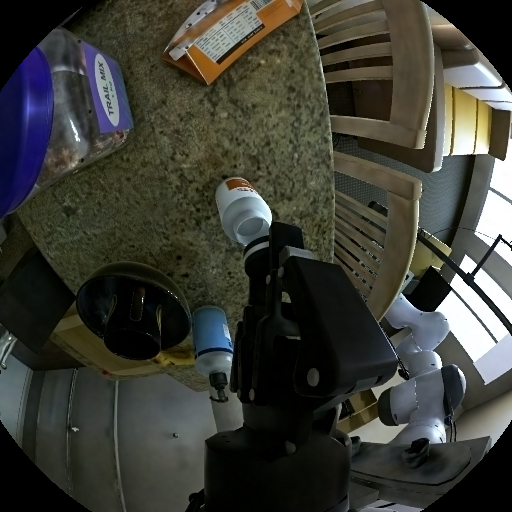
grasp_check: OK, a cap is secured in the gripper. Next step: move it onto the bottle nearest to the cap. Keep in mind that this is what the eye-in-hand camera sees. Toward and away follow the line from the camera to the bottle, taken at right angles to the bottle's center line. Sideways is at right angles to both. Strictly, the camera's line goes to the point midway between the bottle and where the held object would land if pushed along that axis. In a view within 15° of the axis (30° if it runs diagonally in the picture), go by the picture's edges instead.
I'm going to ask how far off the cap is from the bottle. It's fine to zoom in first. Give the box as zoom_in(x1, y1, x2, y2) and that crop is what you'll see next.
zoom_in(200, 150, 320, 270)
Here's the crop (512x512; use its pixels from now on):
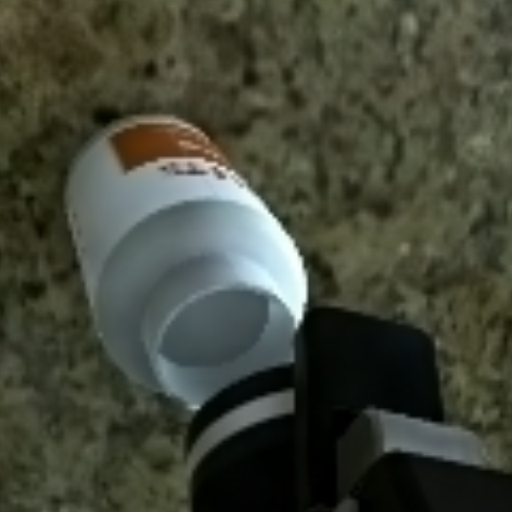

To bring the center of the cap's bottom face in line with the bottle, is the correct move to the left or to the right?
Left

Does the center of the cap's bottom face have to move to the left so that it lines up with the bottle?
Yes

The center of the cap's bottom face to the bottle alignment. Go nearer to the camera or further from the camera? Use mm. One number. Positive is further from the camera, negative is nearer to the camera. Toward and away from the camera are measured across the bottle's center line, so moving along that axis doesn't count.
5

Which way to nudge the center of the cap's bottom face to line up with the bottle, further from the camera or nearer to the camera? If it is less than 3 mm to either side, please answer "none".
Further

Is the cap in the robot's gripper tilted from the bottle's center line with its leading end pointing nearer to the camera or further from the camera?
Nearer
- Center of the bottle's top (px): [226, 350]
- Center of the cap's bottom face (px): [300, 435]
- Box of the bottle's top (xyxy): [154, 283, 296, 413]
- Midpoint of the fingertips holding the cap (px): [310, 410]
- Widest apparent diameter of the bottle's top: 149 px
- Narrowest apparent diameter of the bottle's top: 124 px
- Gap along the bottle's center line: 42 mm
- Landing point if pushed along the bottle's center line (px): [237, 321]
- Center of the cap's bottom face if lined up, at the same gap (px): [286, 468]
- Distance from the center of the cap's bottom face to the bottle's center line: 7 mm
